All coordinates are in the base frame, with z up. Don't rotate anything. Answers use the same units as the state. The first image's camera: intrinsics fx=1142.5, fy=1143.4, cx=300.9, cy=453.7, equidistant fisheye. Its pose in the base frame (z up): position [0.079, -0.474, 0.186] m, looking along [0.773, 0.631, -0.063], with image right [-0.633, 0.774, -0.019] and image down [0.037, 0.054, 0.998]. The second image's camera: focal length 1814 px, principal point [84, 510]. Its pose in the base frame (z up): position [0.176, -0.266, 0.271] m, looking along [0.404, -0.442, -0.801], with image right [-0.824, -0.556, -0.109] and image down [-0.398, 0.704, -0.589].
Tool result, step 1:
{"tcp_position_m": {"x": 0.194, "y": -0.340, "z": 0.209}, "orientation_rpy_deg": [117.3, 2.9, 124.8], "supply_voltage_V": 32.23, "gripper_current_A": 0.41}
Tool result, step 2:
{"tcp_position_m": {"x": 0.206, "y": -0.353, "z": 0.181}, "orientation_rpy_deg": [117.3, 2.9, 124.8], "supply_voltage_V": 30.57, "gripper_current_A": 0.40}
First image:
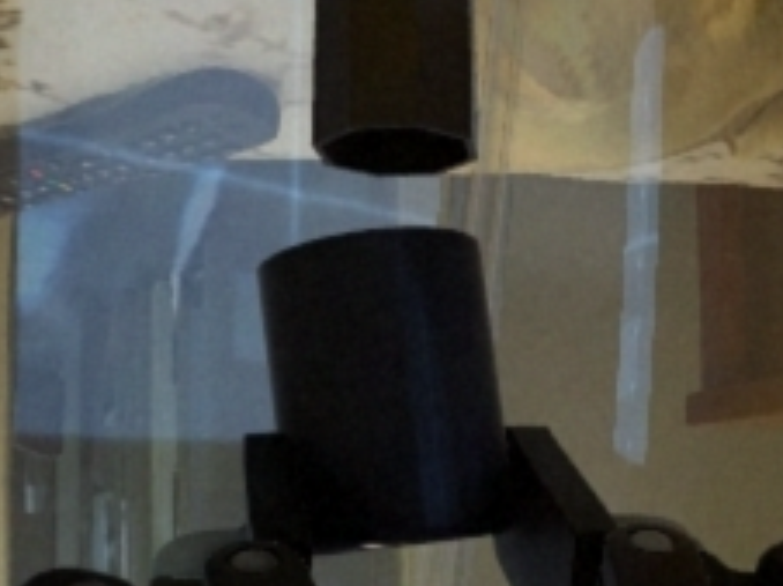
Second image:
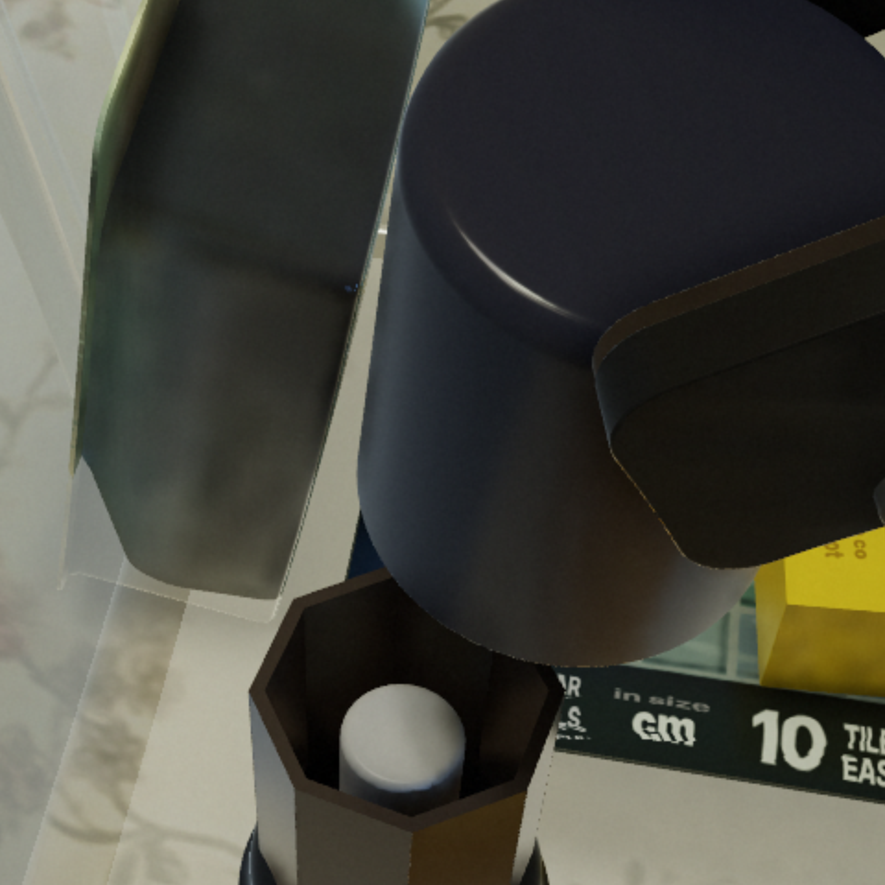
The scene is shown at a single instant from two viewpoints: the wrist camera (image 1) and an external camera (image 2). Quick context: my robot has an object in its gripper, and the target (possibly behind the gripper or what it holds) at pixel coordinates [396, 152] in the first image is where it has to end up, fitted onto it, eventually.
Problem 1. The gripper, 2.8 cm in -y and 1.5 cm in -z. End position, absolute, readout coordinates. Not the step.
{"x": 0.206, "y": -0.381, "z": 0.166}
